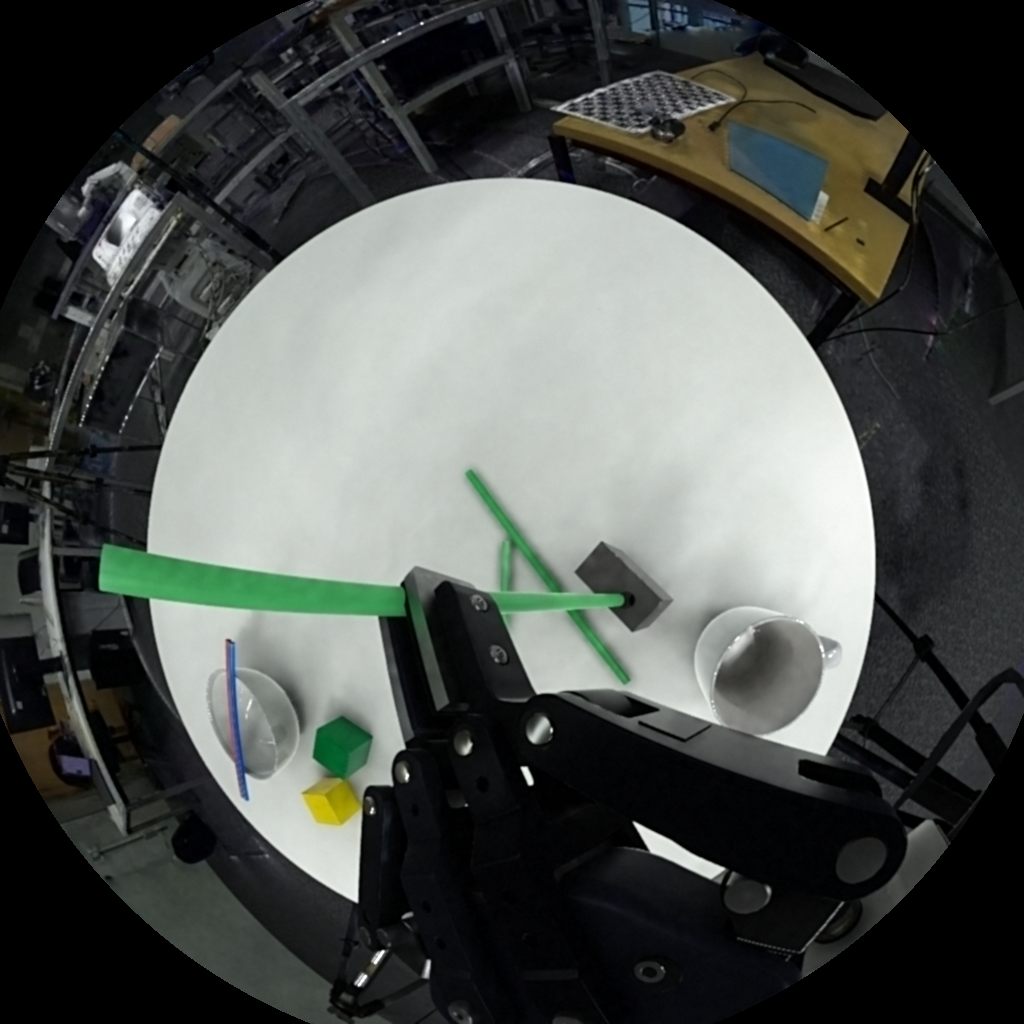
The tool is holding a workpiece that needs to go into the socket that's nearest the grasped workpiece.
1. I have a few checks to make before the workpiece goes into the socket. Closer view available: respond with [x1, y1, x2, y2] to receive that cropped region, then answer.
[570, 540, 670, 640]
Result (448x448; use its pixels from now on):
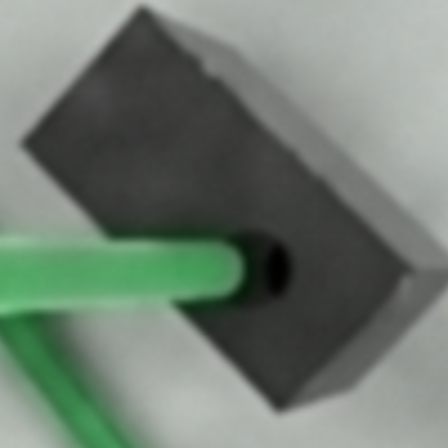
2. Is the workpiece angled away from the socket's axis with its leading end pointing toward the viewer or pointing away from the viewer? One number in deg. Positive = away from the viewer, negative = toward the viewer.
-1
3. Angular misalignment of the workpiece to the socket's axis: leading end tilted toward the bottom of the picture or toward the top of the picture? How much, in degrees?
Up, 1 deg
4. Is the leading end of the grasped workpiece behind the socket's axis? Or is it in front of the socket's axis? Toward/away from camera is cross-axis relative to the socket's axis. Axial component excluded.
Behind
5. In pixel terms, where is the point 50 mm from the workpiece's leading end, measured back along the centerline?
[92, 275]
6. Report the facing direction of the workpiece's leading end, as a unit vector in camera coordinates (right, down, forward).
[0.55, 0.20, 0.81]
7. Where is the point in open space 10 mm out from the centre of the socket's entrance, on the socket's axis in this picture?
[232, 269]
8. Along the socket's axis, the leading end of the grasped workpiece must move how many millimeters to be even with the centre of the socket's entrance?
Unclear at this size: about 0 to 15 mm. A closer look would help.
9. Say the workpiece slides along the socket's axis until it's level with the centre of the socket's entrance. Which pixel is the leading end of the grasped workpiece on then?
[224, 269]
